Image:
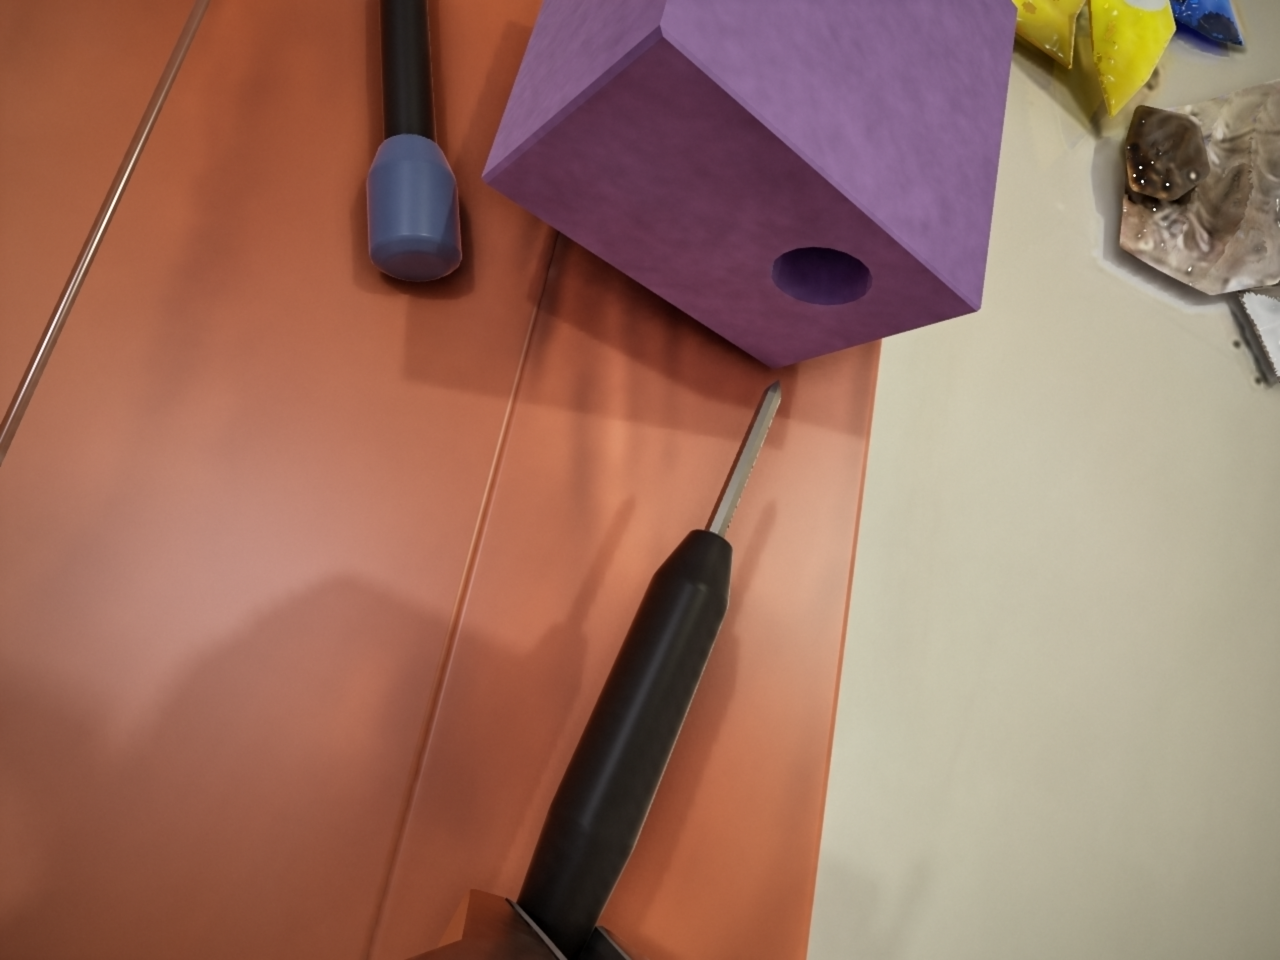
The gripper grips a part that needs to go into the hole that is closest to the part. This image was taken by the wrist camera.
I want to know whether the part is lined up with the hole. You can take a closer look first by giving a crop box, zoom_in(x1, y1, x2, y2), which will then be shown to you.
zoom_in(410, 160, 1060, 810)
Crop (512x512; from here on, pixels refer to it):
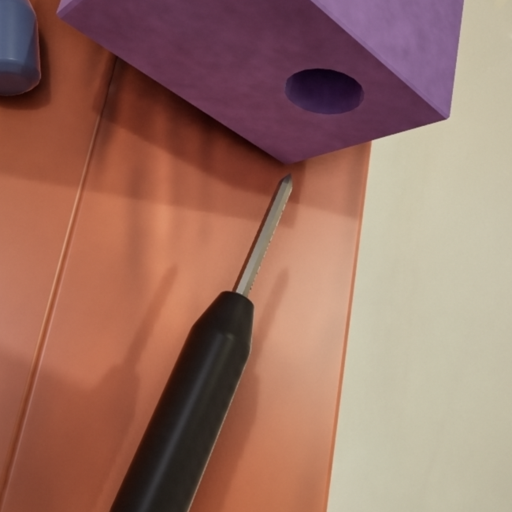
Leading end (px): [290, 172]
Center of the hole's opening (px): [323, 92]
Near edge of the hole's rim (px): [328, 69]
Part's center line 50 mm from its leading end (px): [160, 482]
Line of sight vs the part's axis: 61 degrees
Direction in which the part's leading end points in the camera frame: [0.40, -0.86, 0.32]
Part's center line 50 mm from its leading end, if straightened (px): [223, 504]
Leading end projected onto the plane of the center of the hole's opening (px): [308, 85]

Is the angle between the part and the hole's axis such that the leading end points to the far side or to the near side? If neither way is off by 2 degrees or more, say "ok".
Far side

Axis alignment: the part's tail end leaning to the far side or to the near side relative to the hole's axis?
Near side

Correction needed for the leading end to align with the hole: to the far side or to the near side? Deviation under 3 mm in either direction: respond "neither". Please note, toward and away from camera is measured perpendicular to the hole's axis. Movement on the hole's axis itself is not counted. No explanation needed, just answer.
neither

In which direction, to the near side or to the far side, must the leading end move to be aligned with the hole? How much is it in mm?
Far side, 1.4 mm

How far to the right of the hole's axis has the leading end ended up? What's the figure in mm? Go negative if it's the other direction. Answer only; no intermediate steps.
-2.7

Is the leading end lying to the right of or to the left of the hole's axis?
Left

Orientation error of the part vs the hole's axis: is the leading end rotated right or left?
Right
